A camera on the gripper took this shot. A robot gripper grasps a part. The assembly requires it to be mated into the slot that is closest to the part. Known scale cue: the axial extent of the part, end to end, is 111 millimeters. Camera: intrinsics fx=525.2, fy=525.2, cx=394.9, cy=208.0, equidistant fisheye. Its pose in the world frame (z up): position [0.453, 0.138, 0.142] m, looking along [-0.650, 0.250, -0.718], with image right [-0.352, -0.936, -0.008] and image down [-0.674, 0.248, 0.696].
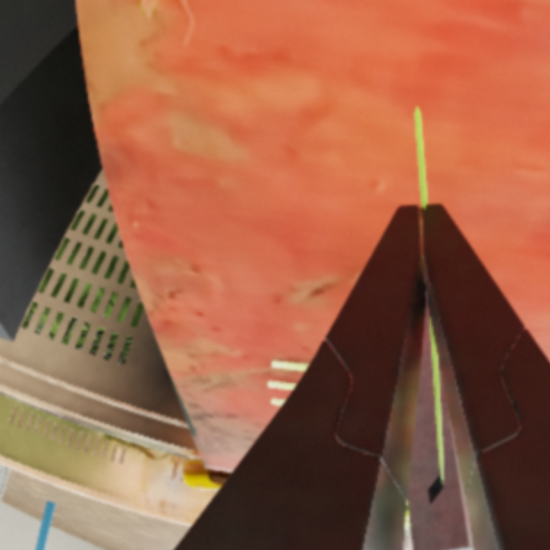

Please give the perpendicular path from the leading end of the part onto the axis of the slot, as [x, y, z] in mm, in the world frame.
[0.0, 2.9, 0.5]
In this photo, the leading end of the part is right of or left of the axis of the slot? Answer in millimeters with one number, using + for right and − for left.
3
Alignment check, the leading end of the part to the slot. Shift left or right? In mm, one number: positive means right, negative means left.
-3
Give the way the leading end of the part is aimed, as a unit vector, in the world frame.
[-0.93, 0.25, 0.28]
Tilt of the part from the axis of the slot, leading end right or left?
Left
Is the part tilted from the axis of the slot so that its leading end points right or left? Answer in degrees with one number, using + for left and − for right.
14.5
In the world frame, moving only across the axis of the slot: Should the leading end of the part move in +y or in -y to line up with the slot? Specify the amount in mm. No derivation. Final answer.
+y, 3 mm
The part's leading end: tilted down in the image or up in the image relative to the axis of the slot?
Down
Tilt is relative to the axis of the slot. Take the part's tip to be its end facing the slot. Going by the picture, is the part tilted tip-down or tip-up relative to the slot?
tip-down
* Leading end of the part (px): x=442, y=484
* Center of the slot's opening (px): x=435, y=488
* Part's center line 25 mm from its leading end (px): x=439, y=434
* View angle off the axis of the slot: 22.2°
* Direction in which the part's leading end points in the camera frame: [0.09, 0.88, 0.46]
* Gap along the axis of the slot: 3 mm
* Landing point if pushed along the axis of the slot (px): x=444, y=486
